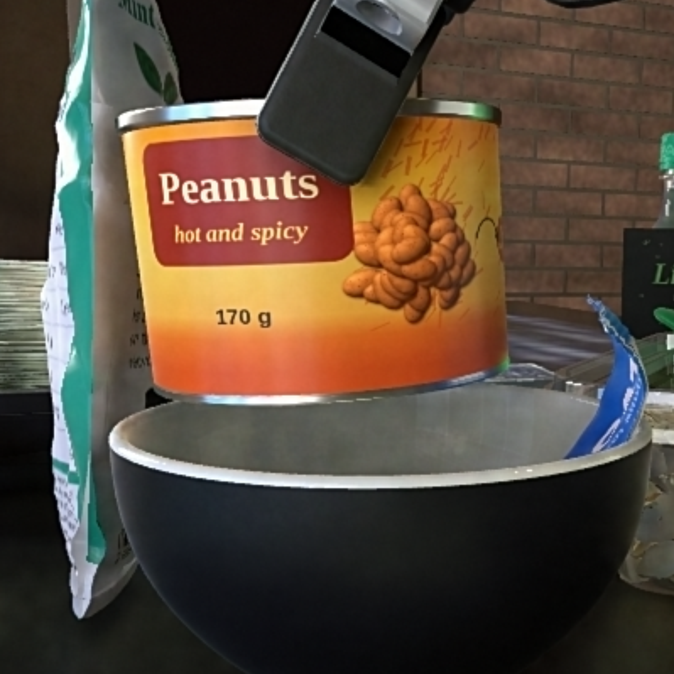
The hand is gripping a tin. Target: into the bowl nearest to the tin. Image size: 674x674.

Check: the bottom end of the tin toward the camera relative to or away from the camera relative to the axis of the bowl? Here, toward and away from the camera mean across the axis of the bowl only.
Away
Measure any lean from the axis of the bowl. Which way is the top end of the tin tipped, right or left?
It's tipped left.
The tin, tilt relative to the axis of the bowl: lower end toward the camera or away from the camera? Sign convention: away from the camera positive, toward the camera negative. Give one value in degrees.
1
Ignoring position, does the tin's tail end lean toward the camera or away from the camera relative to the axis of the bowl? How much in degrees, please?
Toward, 1 degree
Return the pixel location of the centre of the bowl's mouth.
(390, 417)
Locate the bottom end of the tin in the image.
(337, 372)
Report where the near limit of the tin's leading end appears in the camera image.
(333, 404)
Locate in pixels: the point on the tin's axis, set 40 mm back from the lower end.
(322, 204)
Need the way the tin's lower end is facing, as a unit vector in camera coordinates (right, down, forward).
[0.04, 0.97, 0.23]
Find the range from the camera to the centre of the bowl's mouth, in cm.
22.8 cm
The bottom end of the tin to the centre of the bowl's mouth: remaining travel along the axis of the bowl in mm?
7 mm
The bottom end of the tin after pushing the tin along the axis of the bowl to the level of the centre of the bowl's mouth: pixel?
(337, 400)
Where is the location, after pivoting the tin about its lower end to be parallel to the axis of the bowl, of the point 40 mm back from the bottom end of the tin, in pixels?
(332, 204)
